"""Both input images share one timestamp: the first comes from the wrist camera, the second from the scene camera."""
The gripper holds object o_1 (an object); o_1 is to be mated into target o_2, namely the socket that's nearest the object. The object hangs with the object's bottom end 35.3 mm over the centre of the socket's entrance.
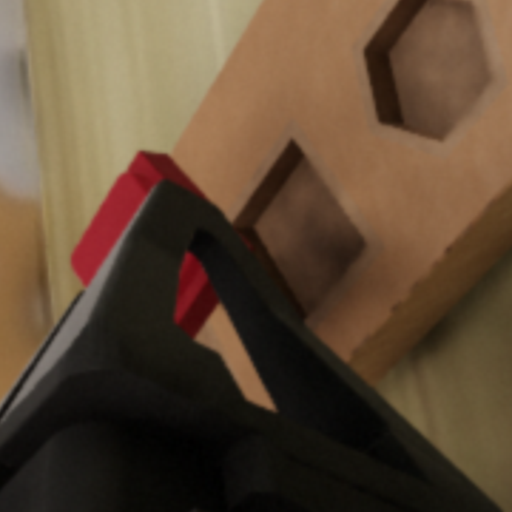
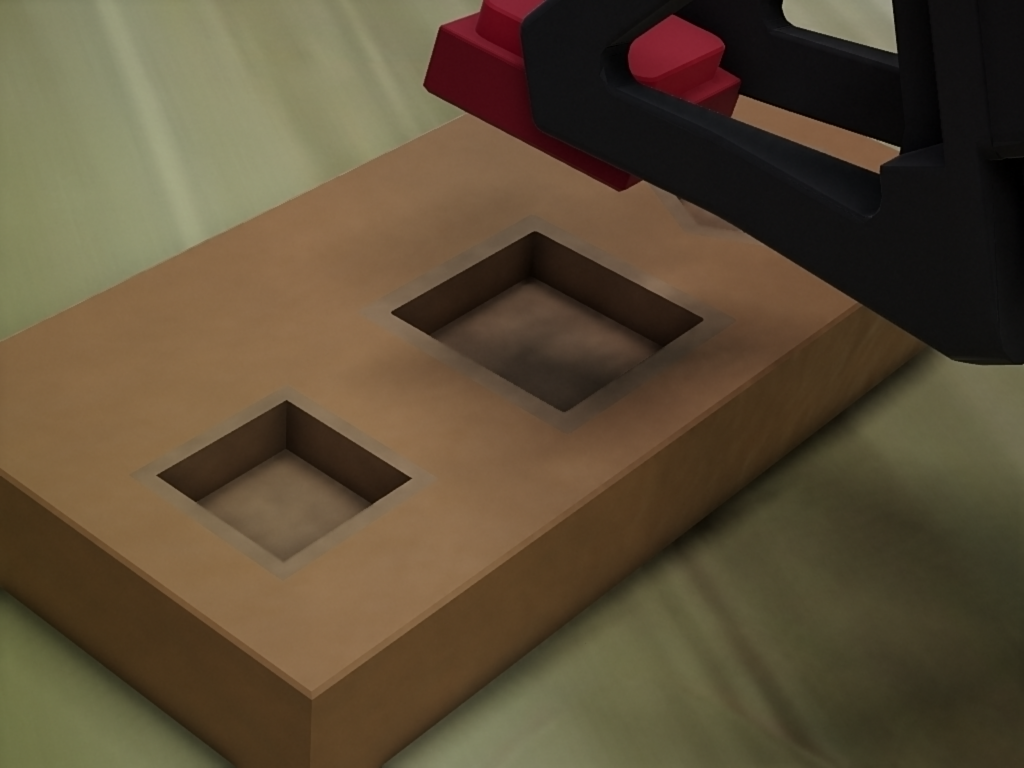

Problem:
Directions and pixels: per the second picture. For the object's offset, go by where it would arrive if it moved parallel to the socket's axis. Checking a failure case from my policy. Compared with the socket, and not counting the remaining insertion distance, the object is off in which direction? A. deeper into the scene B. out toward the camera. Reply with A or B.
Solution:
B
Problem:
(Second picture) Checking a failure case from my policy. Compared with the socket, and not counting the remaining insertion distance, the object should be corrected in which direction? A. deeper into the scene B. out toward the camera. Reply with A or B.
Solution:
A
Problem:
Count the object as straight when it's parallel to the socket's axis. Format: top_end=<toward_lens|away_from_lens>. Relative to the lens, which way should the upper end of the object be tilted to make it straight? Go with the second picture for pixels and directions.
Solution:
top_end=toward_lens
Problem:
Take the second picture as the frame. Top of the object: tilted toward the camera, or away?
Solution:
Away
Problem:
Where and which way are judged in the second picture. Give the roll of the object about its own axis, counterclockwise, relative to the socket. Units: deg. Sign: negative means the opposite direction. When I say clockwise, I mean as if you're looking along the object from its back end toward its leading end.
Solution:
+9
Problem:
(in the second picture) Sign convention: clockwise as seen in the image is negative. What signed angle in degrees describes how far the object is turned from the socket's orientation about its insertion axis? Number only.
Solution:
9
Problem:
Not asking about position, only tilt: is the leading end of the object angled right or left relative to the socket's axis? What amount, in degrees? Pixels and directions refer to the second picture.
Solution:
11° left
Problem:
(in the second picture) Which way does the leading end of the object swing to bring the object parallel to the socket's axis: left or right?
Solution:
Right
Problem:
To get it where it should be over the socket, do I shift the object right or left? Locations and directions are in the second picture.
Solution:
left
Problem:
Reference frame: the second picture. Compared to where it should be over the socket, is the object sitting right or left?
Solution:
right
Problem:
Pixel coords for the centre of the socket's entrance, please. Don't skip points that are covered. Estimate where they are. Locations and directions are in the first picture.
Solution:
(292, 235)
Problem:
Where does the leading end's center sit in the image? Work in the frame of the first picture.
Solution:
(173, 256)
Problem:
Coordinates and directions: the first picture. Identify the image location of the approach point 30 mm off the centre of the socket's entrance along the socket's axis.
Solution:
(192, 241)
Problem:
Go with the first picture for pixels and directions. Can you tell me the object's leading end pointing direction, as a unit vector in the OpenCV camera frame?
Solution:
[0.68, 0.13, 0.72]
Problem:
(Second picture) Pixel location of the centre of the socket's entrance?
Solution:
(548, 316)
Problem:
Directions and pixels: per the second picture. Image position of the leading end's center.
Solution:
(576, 115)
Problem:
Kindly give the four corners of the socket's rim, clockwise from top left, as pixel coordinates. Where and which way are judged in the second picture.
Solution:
(389, 312), (535, 230), (705, 319), (564, 413)
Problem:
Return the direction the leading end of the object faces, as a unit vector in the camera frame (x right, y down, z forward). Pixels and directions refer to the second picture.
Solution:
[-0.28, 0.82, 0.50]
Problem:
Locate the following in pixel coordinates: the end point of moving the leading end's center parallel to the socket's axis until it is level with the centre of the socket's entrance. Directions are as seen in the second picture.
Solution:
(552, 327)
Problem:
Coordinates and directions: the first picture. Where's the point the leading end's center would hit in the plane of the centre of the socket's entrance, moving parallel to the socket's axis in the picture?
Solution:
(293, 248)
